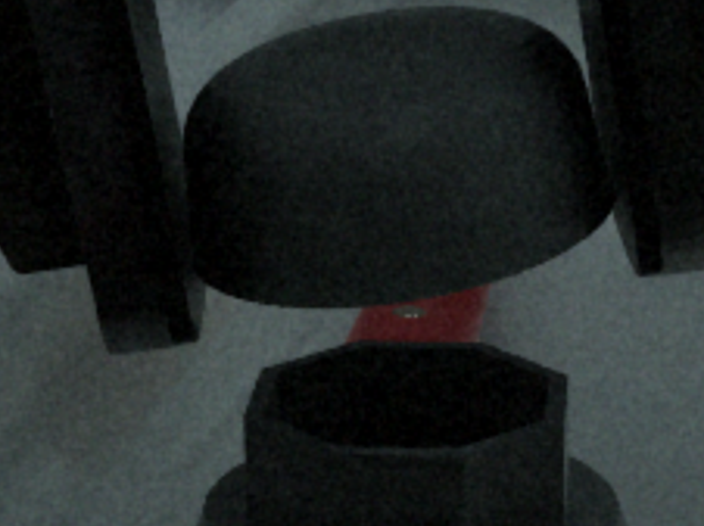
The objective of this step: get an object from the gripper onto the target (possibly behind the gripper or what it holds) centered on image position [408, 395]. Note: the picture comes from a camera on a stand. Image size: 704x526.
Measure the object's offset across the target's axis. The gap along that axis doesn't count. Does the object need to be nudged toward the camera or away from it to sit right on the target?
Away from it
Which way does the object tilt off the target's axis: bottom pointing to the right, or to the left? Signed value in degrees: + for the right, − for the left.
8.1
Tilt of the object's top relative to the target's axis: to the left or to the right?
Left
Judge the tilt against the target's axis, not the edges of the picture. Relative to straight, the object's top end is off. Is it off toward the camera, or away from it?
toward
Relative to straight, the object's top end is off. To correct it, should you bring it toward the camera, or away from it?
away
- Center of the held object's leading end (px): x=400, y=219
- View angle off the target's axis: 68.7°
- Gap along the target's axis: 14 mm
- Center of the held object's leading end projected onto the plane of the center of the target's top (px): x=403, y=403
